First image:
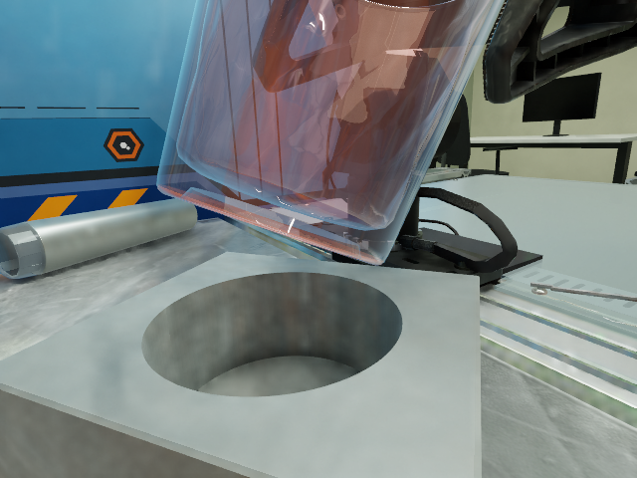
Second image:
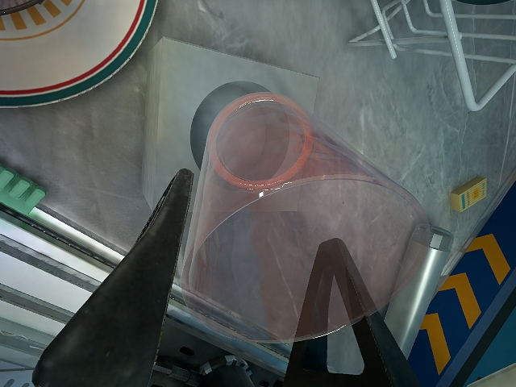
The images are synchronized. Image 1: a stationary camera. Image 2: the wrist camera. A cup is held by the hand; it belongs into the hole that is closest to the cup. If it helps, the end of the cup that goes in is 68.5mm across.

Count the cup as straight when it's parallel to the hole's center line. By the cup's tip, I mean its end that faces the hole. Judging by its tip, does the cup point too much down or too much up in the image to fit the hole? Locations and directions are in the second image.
up

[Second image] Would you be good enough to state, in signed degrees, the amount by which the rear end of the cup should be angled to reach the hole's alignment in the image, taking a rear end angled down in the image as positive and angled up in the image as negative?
-24°

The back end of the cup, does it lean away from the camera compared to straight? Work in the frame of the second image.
No

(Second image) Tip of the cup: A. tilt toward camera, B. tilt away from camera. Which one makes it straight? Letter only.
A

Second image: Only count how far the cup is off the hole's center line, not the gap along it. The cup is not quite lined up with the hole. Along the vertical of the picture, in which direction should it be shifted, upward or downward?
Upward
